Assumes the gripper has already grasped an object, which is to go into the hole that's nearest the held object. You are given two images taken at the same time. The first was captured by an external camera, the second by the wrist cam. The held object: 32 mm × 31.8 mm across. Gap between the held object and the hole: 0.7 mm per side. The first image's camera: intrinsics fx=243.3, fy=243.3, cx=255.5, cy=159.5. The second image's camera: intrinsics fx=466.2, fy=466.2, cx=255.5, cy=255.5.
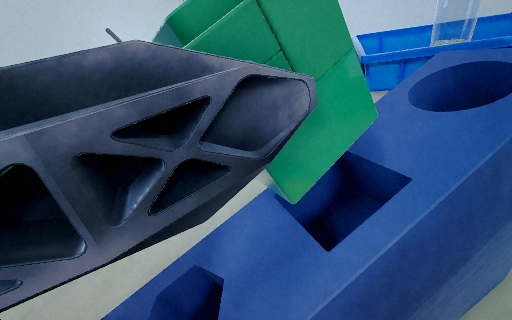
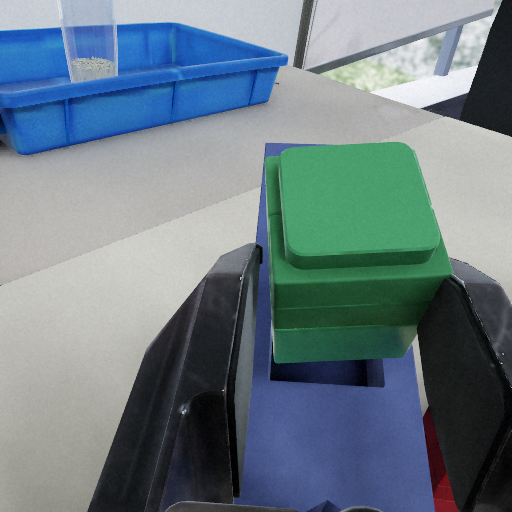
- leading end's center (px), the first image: (298, 145)
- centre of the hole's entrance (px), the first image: (333, 189)
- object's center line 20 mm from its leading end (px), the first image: (263, 88)
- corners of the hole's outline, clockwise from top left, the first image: (273, 196), (336, 146), (413, 179), (328, 253)
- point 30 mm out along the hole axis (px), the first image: (299, 118)
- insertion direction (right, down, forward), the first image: [0.48, 0.72, 0.50]
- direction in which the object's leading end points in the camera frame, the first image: [0.53, 0.69, 0.50]
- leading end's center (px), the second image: (331, 303)
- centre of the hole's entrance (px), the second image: (325, 331)
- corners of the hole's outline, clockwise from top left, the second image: (273, 284), (376, 289), (385, 387), (267, 380)
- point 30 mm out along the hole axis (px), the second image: (336, 275)
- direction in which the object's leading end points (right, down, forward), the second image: [0.04, 0.55, 0.83]
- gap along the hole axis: 22.7 mm
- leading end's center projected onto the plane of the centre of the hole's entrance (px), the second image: (323, 342)
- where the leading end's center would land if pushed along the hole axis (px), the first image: (324, 195)
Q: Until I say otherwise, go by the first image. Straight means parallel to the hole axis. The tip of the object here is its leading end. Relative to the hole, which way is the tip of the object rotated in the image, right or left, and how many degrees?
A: Right, 3 degrees
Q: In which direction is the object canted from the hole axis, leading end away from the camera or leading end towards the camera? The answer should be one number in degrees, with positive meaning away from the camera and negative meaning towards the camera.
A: 1
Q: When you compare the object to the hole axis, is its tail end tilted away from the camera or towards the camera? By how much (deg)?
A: 1° towards
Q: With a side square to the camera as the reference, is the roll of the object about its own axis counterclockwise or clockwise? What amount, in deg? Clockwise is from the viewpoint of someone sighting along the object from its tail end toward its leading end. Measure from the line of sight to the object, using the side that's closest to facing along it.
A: 24° counterclockwise
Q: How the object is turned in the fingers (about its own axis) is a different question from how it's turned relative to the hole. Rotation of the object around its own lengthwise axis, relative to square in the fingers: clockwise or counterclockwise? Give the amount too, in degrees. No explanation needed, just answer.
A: 6° counterclockwise
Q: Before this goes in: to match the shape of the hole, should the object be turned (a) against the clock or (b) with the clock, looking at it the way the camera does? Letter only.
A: b
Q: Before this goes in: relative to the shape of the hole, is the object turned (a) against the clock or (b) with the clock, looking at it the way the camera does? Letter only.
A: a
